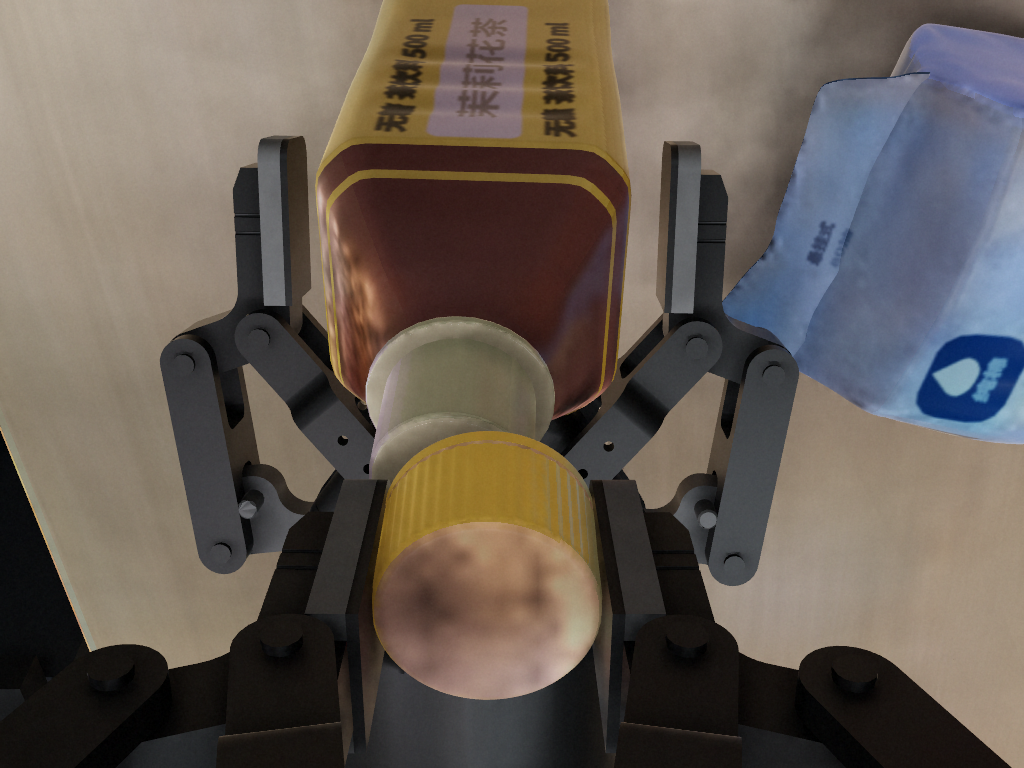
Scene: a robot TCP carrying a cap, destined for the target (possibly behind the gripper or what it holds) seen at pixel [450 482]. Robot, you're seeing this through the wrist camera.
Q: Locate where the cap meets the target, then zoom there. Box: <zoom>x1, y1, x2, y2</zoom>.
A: <zoom>260, 360, 650, 750</zoom>
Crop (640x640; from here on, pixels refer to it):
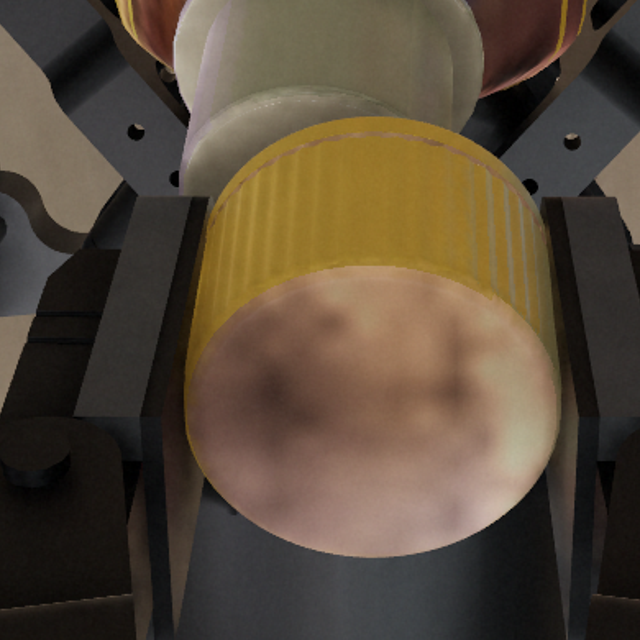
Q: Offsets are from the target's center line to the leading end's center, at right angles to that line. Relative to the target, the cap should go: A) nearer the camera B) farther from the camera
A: A
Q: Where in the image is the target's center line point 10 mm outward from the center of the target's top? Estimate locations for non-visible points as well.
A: (305, 273)
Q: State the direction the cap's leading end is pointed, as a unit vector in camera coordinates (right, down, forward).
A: [0.00, -0.47, 0.88]
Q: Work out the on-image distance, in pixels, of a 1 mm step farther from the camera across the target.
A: 8.1
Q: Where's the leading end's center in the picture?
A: (376, 264)
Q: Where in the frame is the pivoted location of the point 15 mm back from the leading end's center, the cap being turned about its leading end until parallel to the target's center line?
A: (367, 382)
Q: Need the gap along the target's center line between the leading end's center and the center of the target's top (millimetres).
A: 5.3
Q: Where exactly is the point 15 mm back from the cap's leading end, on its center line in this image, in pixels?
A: (373, 365)
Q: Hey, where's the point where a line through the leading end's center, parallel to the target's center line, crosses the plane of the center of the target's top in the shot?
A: (378, 227)
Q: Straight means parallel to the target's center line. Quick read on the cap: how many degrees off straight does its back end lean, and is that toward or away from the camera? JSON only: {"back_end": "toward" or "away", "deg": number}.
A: {"back_end": "toward", "deg": 7}
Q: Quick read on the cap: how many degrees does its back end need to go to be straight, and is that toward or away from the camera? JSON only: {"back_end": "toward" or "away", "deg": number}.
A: {"back_end": "away", "deg": 7}
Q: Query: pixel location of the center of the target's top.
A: (313, 200)
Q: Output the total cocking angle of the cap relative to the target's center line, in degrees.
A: 8
